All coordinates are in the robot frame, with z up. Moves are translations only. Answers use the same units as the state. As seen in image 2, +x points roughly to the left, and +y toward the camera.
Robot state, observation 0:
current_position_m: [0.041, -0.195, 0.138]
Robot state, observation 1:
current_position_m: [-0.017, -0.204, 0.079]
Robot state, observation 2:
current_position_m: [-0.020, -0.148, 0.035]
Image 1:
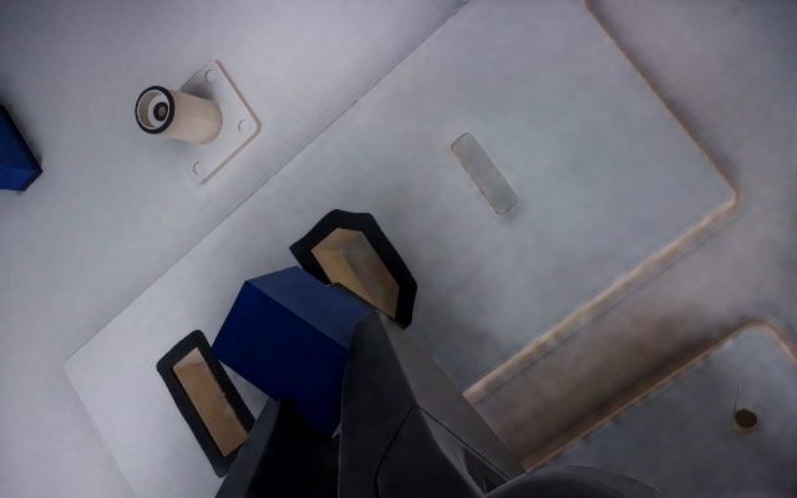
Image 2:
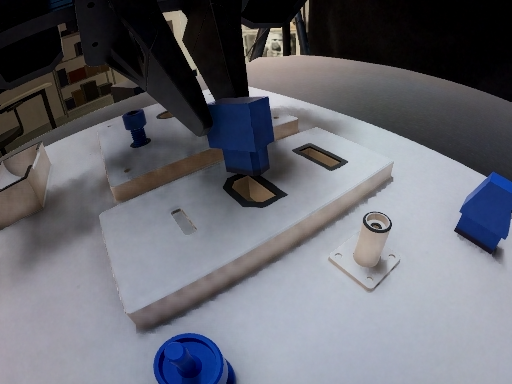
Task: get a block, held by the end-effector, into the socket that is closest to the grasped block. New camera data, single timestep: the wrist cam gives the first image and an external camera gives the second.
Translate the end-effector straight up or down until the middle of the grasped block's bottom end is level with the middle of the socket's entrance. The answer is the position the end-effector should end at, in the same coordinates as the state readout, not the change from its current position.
[-0.020, -0.148, 0.031]
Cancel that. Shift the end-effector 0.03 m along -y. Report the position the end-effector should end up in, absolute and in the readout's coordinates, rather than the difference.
[-0.020, -0.178, 0.035]
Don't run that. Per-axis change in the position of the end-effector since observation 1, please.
[-0.003, 0.056, -0.044]
